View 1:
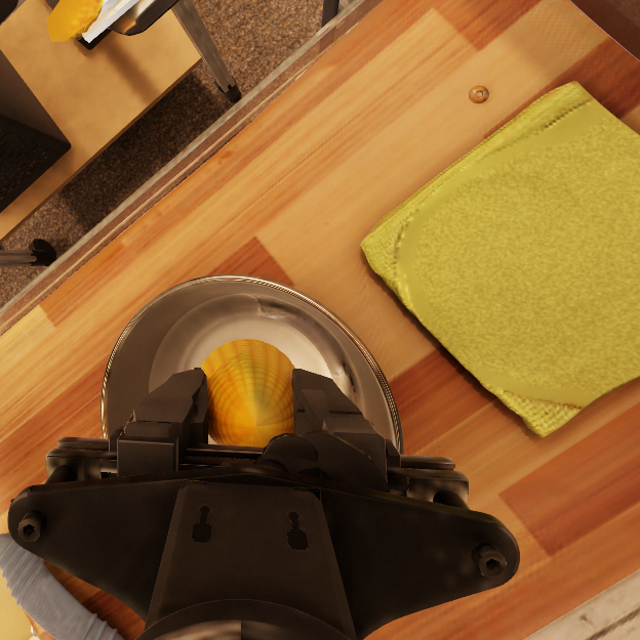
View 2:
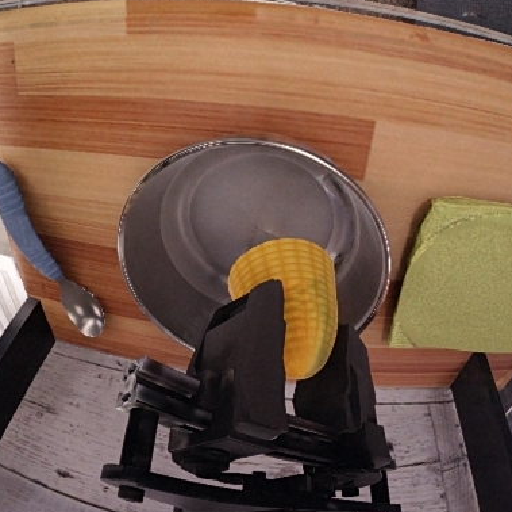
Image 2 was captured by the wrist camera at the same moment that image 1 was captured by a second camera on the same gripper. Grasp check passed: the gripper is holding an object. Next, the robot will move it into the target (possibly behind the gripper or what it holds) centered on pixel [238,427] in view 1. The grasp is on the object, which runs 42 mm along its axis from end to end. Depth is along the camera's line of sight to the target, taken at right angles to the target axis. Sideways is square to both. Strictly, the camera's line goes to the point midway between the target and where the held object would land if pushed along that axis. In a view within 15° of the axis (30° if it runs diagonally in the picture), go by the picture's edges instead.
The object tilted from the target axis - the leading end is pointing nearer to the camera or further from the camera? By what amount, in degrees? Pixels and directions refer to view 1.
Further, 9°
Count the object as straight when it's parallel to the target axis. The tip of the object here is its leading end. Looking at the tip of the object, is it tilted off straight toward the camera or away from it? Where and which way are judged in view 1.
Away
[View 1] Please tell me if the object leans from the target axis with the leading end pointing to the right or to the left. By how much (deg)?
Left, 8°
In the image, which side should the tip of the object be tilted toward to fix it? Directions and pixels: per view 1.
Right
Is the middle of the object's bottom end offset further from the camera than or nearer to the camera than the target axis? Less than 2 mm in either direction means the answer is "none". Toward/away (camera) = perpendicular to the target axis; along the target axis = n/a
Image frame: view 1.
Nearer
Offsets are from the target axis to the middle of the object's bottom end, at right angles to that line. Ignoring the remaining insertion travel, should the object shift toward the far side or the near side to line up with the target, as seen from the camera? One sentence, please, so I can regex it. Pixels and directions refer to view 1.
It should shift toward the far side.
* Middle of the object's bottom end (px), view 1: (248, 395)
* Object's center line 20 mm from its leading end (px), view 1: (251, 407)
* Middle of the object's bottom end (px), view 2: (282, 280)
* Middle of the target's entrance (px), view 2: (249, 281)
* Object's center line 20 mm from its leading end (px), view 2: (290, 321)
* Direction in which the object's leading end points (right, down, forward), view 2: [-0.13, -0.53, 0.84]
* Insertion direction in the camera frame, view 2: [0.07, -0.46, 0.88]
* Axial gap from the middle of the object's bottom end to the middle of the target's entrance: 6.9 mm
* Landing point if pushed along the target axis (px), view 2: (282, 269)
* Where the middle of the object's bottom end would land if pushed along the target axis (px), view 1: (250, 389)
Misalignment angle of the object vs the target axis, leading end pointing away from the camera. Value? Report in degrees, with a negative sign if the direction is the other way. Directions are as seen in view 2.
-3
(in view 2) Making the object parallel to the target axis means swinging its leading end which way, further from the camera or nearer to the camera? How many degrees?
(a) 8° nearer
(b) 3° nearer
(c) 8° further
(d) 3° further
d
